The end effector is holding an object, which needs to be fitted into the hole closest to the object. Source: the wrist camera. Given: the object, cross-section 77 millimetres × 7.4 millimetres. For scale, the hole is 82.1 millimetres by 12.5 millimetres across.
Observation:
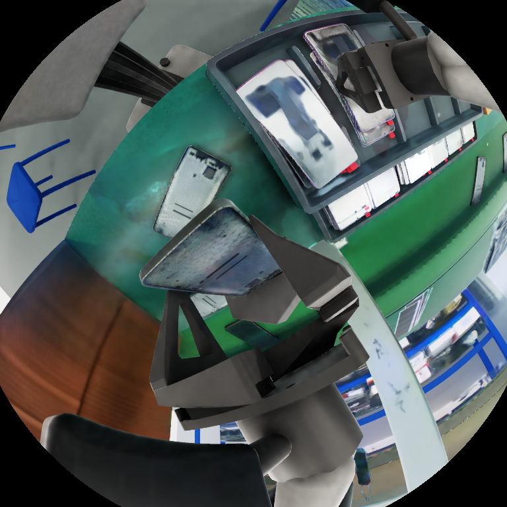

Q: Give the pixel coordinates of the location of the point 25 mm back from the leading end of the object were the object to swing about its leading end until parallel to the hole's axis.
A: [258, 275]

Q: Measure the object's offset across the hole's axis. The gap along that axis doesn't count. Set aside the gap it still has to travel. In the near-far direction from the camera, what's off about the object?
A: It's too near the camera.

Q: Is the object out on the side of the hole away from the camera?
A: No

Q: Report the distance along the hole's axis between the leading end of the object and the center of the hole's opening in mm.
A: Hard to tell at this size: about 1 to 29 mm. A closer look would settle it.

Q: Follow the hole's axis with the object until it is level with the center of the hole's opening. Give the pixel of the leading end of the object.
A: [269, 279]

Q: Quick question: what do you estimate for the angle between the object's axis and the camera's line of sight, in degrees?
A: 19

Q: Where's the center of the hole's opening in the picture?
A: [257, 281]

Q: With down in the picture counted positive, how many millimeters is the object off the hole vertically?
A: -7 mm

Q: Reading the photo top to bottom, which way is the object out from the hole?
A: Toward the top

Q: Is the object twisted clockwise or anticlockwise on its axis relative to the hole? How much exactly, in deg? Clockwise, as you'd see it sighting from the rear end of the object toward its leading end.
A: 8 degrees anticlockwise

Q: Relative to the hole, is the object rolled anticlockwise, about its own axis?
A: Yes

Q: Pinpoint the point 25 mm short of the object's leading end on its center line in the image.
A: [259, 276]

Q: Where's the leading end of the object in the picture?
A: [265, 278]

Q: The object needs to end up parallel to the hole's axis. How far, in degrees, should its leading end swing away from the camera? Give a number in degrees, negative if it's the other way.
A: -1

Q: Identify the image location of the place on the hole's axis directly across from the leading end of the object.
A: [253, 280]
